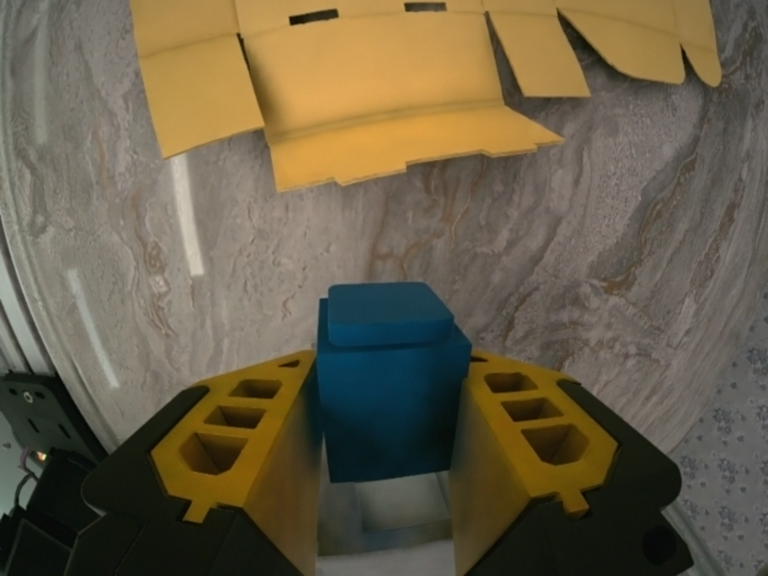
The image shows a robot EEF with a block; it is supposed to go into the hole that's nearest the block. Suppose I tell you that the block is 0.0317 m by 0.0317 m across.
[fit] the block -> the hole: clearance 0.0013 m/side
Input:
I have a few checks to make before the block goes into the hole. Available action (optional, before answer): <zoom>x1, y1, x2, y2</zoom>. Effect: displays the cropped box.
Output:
<zoom>200, 246, 530, 576</zoom>
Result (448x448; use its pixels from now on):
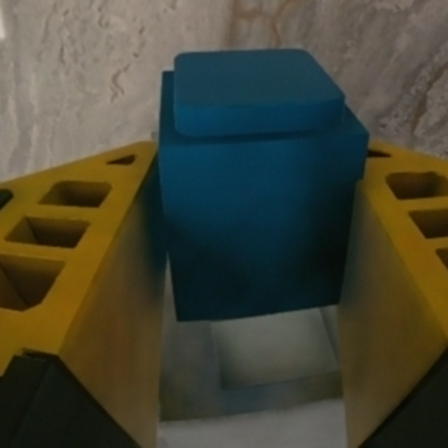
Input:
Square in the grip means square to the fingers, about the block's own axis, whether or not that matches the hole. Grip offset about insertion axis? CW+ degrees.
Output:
-8°
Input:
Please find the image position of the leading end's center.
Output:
[248, 261]
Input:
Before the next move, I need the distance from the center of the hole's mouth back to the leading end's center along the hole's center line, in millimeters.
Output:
22 mm
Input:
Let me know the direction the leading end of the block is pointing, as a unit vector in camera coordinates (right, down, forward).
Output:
[-0.01, 0.95, 0.32]
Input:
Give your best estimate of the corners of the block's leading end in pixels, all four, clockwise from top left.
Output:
[172, 221], [303, 211], [342, 304], [176, 323]
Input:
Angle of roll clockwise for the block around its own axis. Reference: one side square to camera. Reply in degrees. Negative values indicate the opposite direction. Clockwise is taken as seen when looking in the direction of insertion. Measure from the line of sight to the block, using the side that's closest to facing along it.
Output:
-9
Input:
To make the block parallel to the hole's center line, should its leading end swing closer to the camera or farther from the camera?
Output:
farther
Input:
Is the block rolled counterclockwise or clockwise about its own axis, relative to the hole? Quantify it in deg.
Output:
clockwise, 1°
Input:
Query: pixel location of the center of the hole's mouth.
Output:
[280, 318]
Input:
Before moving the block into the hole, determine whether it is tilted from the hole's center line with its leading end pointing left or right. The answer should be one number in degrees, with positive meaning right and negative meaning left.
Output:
0
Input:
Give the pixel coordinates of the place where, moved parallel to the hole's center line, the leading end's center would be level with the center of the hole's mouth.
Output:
[248, 315]
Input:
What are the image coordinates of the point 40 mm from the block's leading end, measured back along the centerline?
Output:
[251, 88]
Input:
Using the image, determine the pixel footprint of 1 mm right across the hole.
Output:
4.1
